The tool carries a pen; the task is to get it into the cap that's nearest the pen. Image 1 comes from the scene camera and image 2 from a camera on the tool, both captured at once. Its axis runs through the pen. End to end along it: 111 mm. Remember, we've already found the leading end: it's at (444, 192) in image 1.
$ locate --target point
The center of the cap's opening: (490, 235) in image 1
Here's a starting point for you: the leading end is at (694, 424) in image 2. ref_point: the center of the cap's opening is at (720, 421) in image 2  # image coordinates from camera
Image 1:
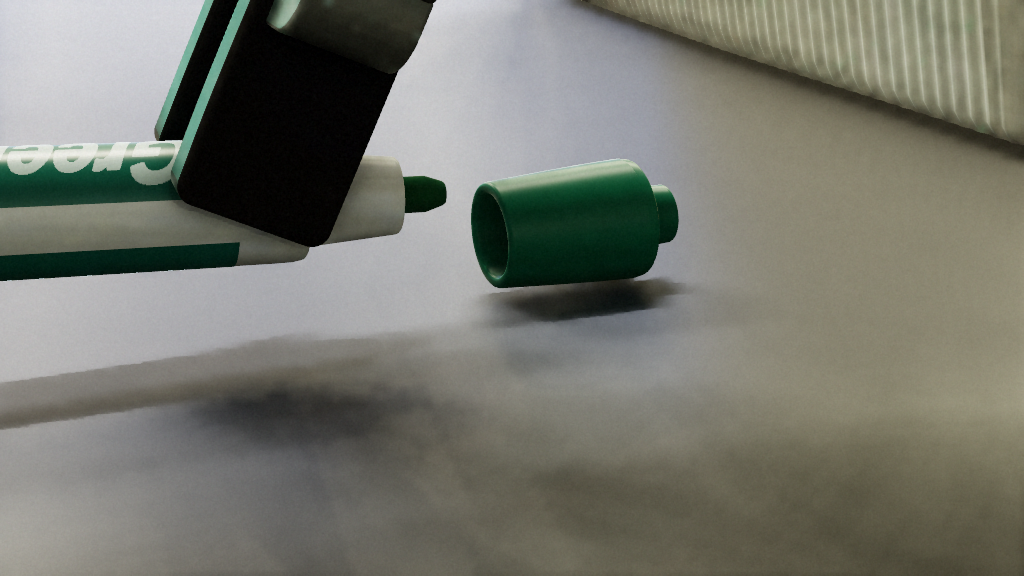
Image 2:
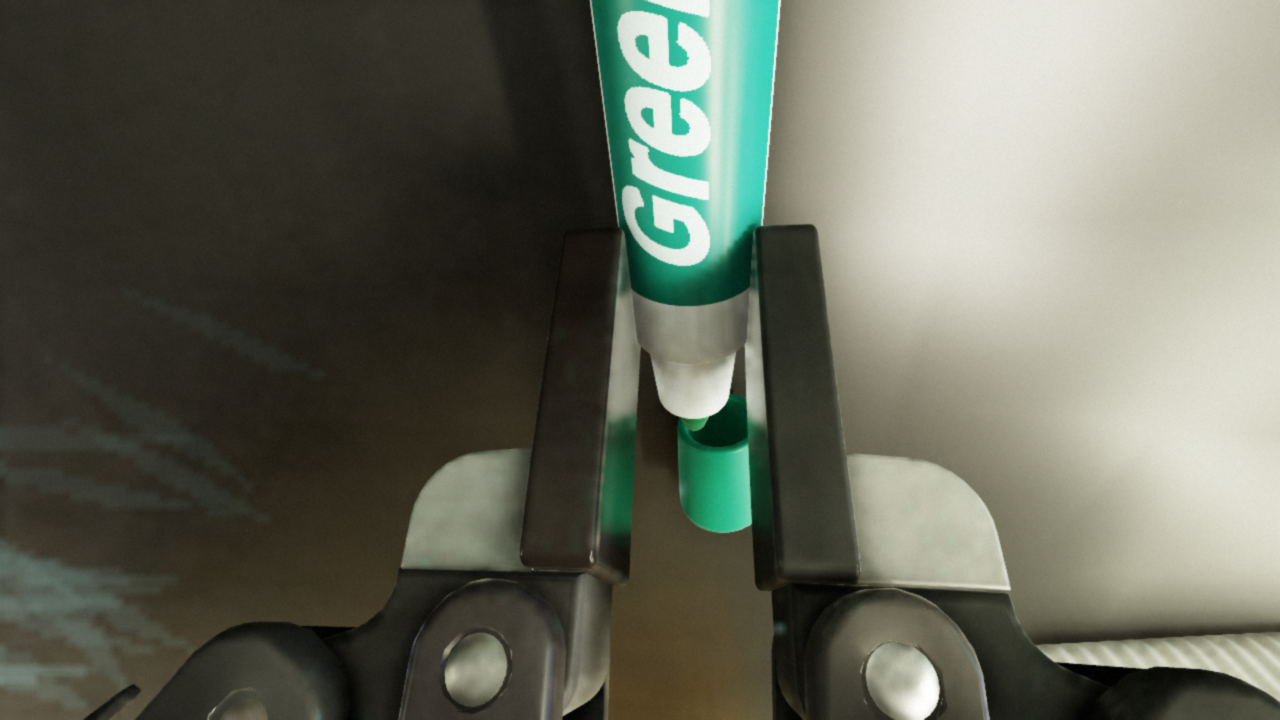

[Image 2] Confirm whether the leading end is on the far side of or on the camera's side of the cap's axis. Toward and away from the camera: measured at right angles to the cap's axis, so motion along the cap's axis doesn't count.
Camera's side

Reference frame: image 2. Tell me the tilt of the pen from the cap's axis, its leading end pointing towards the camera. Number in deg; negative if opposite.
-4

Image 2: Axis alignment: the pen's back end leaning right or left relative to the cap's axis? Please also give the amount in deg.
Right, 5 degrees

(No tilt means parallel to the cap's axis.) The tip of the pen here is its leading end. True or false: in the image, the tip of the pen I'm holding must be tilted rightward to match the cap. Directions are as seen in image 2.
True

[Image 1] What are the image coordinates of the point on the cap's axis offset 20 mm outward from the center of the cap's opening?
(361, 254)

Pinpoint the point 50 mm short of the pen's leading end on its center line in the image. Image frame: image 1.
(88, 209)

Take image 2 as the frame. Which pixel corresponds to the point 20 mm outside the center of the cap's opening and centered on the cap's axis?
(709, 335)

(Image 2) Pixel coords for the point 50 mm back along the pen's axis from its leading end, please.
(686, 110)

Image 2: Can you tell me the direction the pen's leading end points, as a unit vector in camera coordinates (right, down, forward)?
[0.08, 0.75, 0.66]

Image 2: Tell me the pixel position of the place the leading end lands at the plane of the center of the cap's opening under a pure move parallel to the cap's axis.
(699, 458)

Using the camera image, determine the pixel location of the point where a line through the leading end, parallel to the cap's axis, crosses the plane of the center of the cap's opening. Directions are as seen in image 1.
(499, 185)
